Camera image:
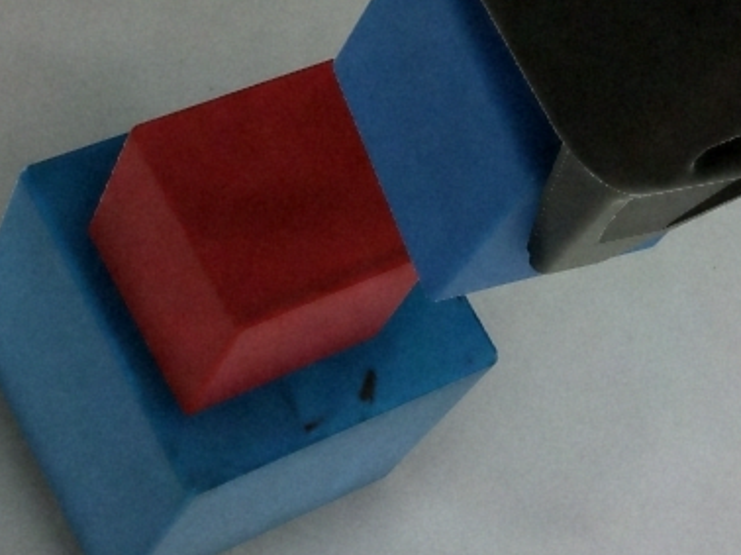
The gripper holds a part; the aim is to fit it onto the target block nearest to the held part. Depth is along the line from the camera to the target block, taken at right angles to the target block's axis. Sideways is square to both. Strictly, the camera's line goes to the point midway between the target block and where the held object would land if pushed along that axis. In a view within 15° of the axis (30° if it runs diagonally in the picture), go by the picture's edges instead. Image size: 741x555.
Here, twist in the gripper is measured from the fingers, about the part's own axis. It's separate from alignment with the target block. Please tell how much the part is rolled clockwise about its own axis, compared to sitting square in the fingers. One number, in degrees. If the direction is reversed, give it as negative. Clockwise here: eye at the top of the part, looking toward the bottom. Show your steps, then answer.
Across its bottom, its midline runs from (444, 42) to (544, 276)
Square in the fingers, that would run from (431, 45) to (557, 272)
So it's rolled about 6° clockwise
Final answer: 6
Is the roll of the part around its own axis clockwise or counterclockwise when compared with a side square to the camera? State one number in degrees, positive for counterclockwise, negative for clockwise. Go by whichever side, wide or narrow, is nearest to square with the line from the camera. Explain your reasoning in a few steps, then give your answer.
Across its bottom, its midline runs from (444, 42) to (544, 276)
Square to the camera, that would run from (388, 73) to (598, 241)
So it's rolled about 33° clockwise
Final answer: -33
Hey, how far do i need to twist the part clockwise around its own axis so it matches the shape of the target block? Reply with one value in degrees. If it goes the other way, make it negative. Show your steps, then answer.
Across its bottom, its midline runs from (444, 42) to (544, 276)
Matched to the target block, that would run from (429, 46) to (559, 271)
So it's rolled about 8° clockwise
Final answer: -8
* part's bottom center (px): (493, 157)
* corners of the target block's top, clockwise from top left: (127, 123), (338, 53), (448, 246), (239, 331)
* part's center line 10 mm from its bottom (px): (528, 114)
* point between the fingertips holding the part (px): (494, 142)
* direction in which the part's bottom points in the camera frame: [-0.37, 0.43, 0.82]
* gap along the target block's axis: 30.2 mm
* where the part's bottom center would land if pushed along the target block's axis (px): (404, 271)
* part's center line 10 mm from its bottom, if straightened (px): (527, 113)
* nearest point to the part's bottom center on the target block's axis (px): (368, 62)
